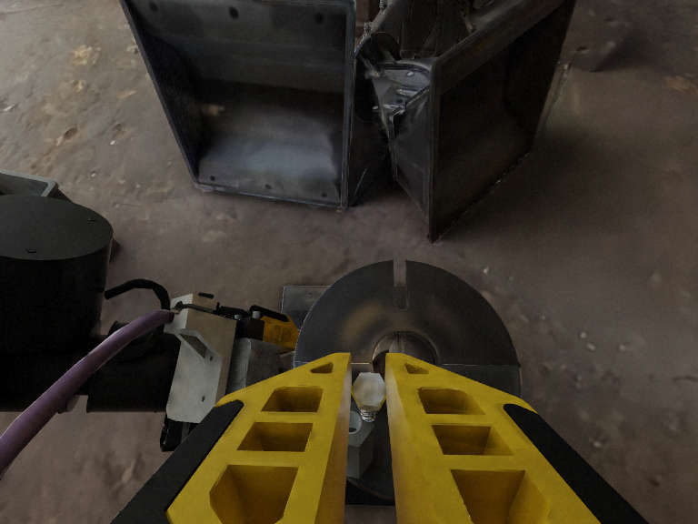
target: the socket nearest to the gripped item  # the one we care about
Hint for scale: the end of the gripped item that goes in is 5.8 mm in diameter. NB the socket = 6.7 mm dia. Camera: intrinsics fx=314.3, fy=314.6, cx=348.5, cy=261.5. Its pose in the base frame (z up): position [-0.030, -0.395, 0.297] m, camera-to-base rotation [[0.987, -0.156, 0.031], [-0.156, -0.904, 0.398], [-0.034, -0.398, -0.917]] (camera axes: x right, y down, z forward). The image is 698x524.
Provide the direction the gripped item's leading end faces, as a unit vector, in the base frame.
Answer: [-0.04, -0.31, -0.95]
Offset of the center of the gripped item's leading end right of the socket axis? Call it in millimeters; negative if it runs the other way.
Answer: 6.4
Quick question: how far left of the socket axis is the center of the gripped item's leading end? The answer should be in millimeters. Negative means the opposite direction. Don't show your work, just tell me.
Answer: -6.4
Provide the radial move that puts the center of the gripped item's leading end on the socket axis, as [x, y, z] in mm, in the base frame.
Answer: [-6.7, -1.2, 1.1]
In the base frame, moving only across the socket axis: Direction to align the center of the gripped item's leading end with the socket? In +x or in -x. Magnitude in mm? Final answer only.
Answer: -x, 6.7 mm
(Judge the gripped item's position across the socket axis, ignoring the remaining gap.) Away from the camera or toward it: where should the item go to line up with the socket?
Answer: Toward it
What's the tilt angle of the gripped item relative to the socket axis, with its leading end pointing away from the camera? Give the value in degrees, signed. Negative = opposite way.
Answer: 5
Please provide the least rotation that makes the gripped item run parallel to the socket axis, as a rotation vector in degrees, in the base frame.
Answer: [-5, 1, 0]
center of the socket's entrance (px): [350, 422]
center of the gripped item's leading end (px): [368, 413]
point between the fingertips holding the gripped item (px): [368, 367]
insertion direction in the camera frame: [0.02, 0.74, 0.68]
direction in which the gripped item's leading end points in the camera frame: [0.04, 0.67, 0.74]
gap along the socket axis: 1.2 mm
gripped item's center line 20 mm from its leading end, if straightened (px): [370, 387]
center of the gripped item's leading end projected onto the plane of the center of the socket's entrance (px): [368, 414]
